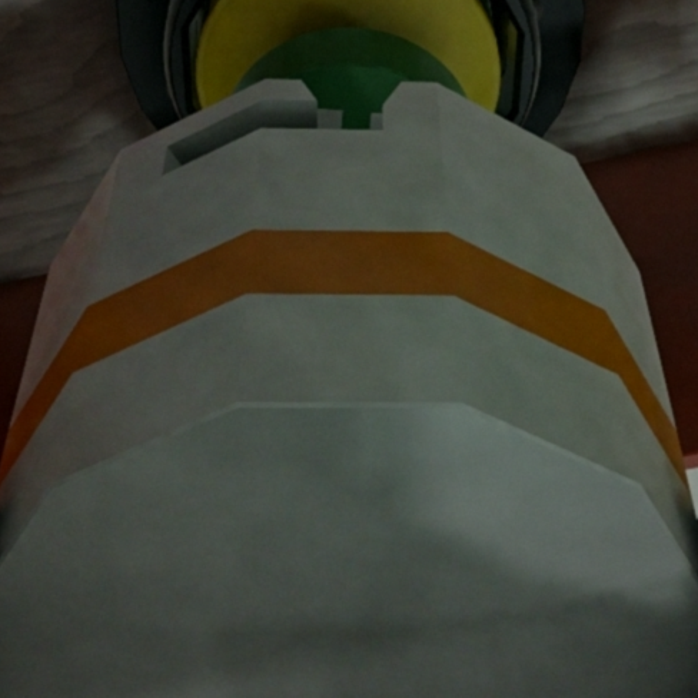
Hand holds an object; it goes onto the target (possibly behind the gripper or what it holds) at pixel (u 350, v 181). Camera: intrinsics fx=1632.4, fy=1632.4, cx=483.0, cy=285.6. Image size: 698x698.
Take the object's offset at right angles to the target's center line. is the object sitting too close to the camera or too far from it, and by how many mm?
too close to the camera, 2 mm

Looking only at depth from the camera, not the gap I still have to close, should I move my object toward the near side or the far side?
Toward the far side.

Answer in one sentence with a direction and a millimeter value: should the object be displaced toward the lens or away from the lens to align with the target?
It should be displaced 2 mm away from the lens.
